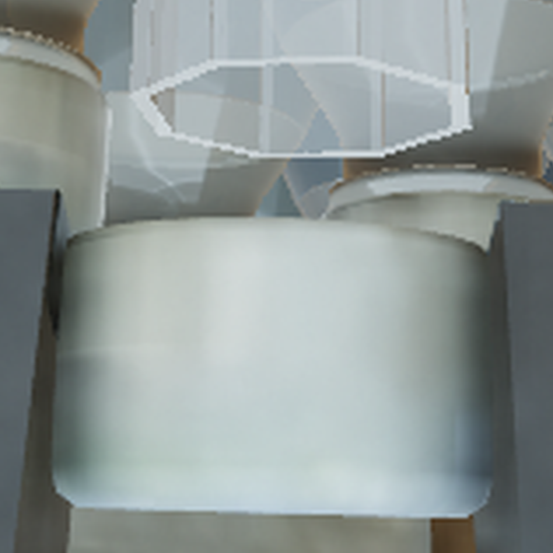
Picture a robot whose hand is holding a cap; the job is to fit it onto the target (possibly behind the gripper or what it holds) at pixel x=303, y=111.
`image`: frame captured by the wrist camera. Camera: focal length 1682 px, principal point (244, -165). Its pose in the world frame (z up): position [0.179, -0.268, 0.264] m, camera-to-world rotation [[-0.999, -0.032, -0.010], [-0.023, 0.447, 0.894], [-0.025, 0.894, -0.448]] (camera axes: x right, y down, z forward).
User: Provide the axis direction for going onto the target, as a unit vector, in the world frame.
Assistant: [0.00, 0.00, -1.00]

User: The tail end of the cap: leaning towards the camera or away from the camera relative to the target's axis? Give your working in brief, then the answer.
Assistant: If it were straight, the cap would be seen about 77° from end-on
It's seen about 82° from end-on
Its tail end leans 82 - 77 = 5° away from the camera, so its leading end points towards the camera
Answer: away

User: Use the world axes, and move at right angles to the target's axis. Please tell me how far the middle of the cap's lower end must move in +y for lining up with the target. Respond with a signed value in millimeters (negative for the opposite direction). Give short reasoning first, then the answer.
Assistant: Move right ≈ 2.0 mm, along [-1.00, -0.04, 0.00]
Move away from the camera ≈ -2.7 mm, along [-0.04, 1.00, 0.00]
y: 2.0 × -0.04 + -2.7 × 1.0 = -2.8 mm
Answer: -2.8

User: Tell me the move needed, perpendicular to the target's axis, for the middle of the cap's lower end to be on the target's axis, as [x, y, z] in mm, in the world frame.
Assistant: [-1.9, -2.7, 0.0]

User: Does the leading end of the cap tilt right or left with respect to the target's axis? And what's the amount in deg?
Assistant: 0°

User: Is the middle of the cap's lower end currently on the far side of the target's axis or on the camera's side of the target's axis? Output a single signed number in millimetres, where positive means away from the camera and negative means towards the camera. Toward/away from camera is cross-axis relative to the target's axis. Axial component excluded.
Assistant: 2.7

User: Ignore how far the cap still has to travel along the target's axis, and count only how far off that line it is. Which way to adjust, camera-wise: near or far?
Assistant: Near.

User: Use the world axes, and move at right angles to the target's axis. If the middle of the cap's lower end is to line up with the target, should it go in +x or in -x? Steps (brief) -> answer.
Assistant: Move right ≈ 2.0 mm, along [-1.00, -0.04, 0.00]
Move away from the camera ≈ -2.7 mm, along [-0.04, 1.00, 0.00]
x: 2.0 × -1.0 + -2.7 × -0.04 = -1.9 mm
Answer: -x

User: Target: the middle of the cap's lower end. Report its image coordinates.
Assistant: (275, 252)

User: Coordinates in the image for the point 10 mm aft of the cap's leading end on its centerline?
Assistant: (272, 391)

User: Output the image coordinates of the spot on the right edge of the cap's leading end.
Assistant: (491, 257)

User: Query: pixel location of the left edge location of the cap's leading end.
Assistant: (60, 247)

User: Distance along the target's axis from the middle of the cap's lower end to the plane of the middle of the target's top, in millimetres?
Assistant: 10.2 mm

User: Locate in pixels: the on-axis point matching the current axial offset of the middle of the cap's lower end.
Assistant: (302, 244)

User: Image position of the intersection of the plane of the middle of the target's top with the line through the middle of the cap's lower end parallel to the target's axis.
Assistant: (277, 121)

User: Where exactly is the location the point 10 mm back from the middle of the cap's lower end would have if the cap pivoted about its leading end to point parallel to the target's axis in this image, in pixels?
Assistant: (273, 390)

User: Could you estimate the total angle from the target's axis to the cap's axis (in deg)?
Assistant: 5
